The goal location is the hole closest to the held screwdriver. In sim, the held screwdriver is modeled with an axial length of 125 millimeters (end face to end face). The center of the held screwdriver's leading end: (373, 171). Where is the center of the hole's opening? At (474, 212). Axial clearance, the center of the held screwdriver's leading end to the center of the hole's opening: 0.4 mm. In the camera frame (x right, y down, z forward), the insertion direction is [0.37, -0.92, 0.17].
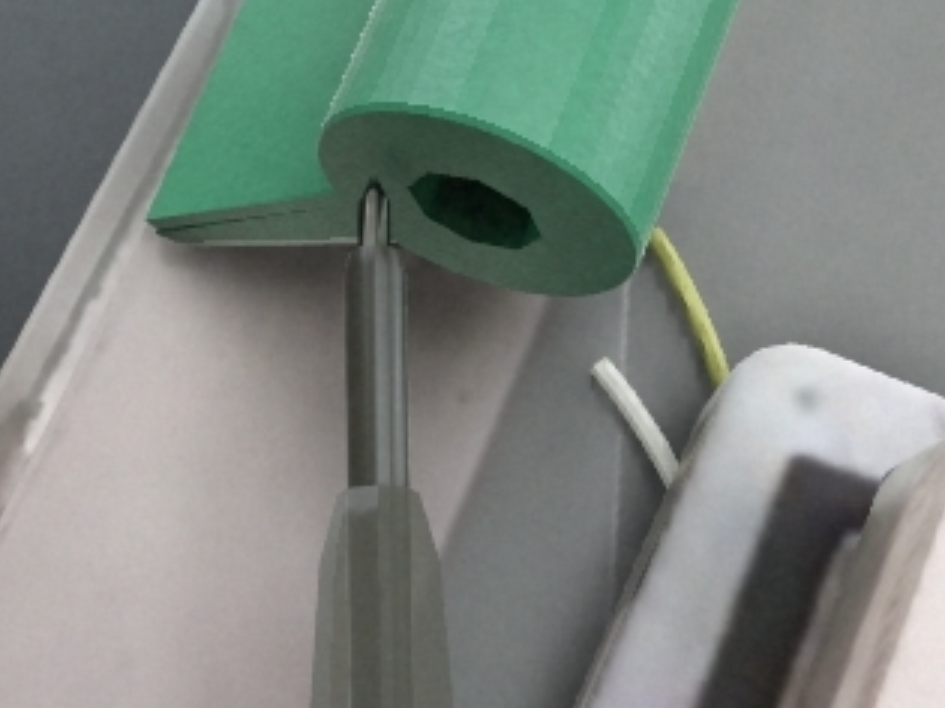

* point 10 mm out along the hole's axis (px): (435, 308)
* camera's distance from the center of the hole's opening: 12.7 cm
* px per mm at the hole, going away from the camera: 4.5
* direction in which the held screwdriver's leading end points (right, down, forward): [-0.02, -0.98, 0.17]
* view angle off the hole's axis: 66°
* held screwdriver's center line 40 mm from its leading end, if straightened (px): (202, 575)
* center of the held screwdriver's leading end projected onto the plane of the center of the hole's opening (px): (375, 168)
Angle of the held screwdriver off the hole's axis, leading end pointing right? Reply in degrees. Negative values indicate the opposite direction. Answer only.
-22
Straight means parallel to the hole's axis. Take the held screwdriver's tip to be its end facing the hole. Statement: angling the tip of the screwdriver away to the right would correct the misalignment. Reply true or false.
true
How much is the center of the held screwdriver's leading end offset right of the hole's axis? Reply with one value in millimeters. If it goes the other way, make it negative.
-9.9
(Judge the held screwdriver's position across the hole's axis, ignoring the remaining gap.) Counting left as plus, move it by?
-9.9 mm
